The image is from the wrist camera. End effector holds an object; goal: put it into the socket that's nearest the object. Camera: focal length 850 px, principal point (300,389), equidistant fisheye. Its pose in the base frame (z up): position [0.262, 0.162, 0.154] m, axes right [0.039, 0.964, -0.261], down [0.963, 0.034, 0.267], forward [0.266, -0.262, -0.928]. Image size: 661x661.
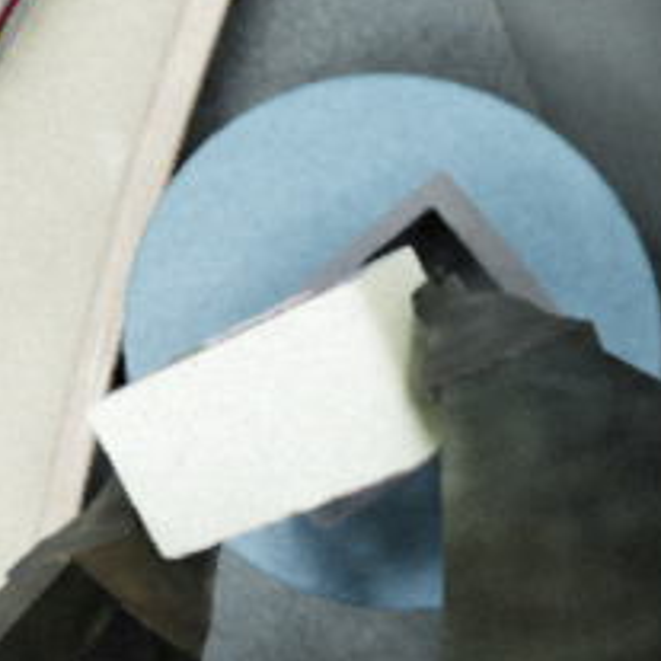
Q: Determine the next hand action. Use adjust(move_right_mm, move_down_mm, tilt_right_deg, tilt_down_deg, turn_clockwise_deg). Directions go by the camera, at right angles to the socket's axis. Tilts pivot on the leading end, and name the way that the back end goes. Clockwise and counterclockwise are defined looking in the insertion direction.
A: adjust(5.9, 1.4, 3, 0, -15)
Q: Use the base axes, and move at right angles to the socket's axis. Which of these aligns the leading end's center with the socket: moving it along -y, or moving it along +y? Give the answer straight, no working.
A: +y
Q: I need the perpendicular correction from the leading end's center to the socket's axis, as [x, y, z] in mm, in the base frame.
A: [1.6, 5.9, 0.0]
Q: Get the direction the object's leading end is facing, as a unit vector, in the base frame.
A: [0.00, 0.04, -1.00]
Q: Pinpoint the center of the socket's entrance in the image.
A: (378,362)
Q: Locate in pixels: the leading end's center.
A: (331,360)
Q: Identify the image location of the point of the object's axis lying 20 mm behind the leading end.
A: (287,399)
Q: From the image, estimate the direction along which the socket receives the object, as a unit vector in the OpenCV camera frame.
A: [0.26, -0.27, 0.93]
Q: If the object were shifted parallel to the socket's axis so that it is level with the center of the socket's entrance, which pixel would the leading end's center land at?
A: (340,350)
